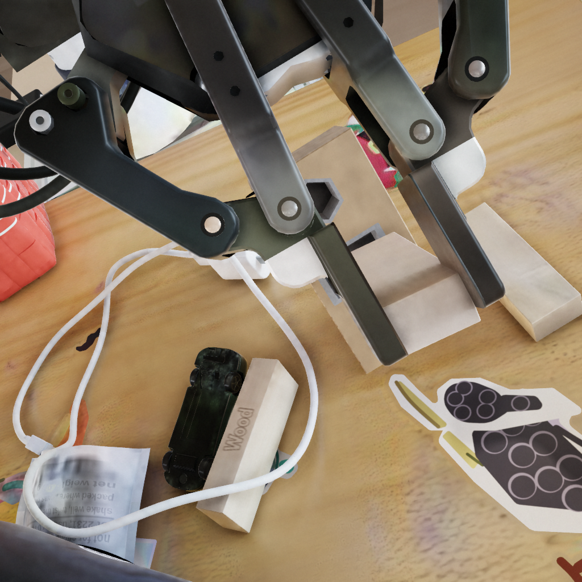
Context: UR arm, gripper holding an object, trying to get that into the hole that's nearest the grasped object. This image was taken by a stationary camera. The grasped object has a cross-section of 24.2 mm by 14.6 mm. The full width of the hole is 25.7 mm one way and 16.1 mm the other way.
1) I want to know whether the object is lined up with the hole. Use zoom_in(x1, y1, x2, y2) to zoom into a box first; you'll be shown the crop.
zoom_in(300, 170, 480, 350)
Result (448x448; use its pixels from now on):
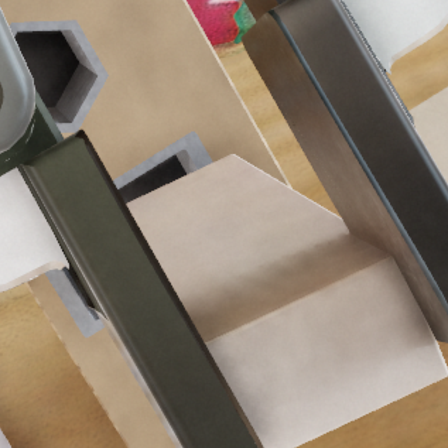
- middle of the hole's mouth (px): [139, 235]
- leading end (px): [177, 232]
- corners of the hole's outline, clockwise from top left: [42, 236], [185, 147], [235, 234], [94, 321]
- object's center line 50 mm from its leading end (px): [261, 309]
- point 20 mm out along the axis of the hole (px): [166, 265]
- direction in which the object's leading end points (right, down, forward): [-0.08, -0.22, 0.97]
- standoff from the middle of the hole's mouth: 14.7 mm
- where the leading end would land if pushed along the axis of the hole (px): [157, 212]
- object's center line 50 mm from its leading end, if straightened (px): [268, 322]
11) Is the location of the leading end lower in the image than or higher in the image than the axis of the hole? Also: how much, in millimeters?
higher, 3.6 mm
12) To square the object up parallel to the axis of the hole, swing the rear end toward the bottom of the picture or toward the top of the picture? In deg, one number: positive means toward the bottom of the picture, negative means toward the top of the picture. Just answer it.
2
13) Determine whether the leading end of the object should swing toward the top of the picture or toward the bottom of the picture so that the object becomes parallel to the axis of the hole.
up
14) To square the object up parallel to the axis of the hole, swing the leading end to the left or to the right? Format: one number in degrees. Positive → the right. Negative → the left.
-1
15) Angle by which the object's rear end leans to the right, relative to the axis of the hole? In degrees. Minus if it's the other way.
-1
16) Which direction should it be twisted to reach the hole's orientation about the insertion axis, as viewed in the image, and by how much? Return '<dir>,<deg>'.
counterclockwise,7
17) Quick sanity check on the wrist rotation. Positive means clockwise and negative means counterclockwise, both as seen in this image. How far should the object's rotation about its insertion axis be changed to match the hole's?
-7°
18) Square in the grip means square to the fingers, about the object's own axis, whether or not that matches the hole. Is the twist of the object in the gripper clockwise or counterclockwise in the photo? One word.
clockwise
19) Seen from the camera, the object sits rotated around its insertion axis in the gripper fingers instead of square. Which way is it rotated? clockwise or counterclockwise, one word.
clockwise
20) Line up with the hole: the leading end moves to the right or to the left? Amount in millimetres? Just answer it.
left, 2.7 mm
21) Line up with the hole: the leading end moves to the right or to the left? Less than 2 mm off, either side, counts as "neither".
left
